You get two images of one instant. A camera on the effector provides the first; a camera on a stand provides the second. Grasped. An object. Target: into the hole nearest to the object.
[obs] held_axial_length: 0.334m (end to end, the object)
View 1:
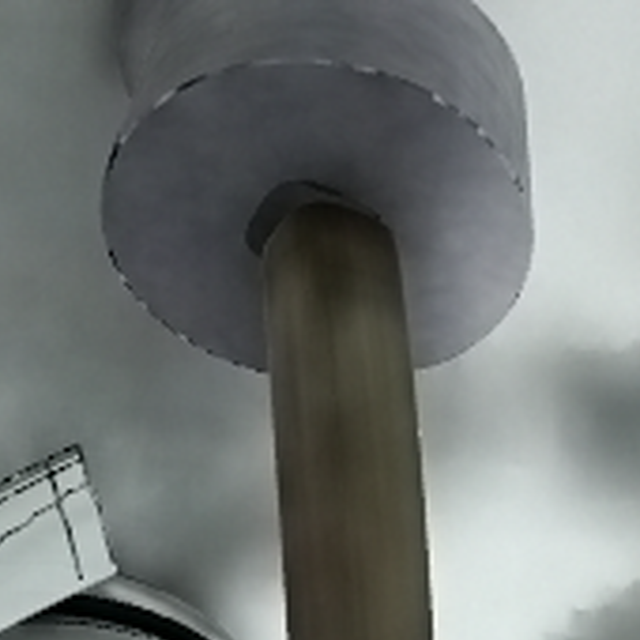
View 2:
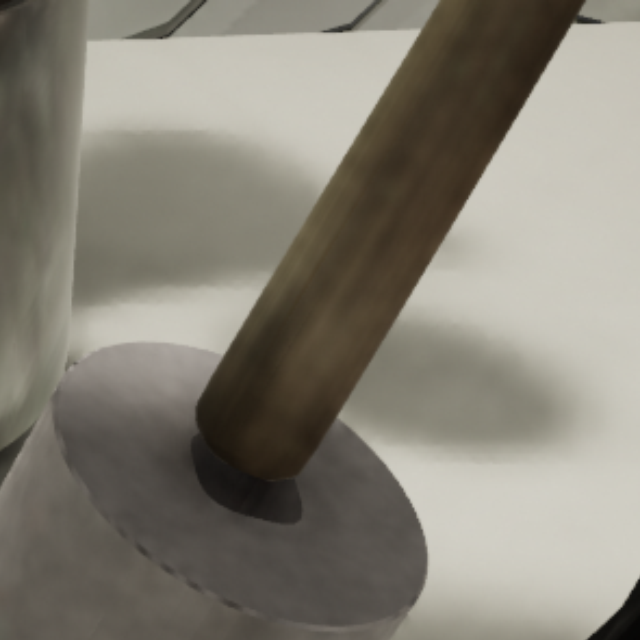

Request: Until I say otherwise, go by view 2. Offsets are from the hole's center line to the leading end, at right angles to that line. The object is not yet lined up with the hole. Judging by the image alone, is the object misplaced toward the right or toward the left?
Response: Toward the left
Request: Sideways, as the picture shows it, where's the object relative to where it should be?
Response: Too far left
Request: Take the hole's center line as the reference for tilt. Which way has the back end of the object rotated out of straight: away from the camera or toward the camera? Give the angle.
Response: Away from the camera, 11.4°
